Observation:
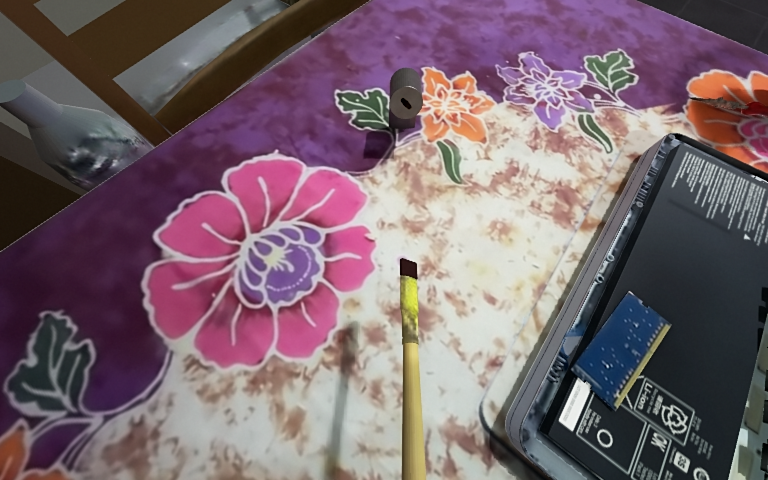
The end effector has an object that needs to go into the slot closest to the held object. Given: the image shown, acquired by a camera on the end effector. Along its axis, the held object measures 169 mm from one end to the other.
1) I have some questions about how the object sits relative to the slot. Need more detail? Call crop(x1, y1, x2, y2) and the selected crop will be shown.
crop(260, 0, 610, 350)
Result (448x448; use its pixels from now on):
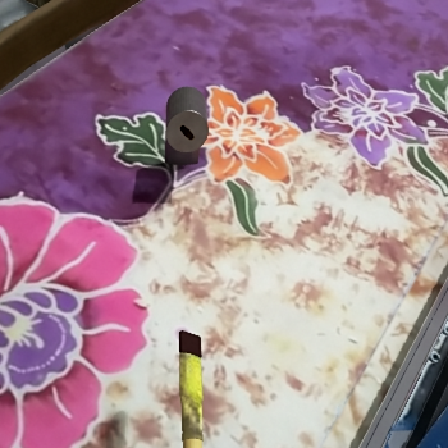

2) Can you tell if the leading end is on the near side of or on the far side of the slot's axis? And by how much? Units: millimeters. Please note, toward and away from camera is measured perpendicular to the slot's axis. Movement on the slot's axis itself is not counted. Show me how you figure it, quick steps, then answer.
Leading end at [189, 333], slot at [187, 132]
Gap along the axis ≈ 138.9 mm
Pushed straight in, it lands at [183, 137]
Its miss has a component of 4.8 px to the far side
Scale that way ≈ 1.56 px/mm
Offset = 4.8 / 1.56 = 3.1 mm
=> 3.1 mm to the far side
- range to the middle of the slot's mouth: 23.7 cm
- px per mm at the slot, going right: 1.6
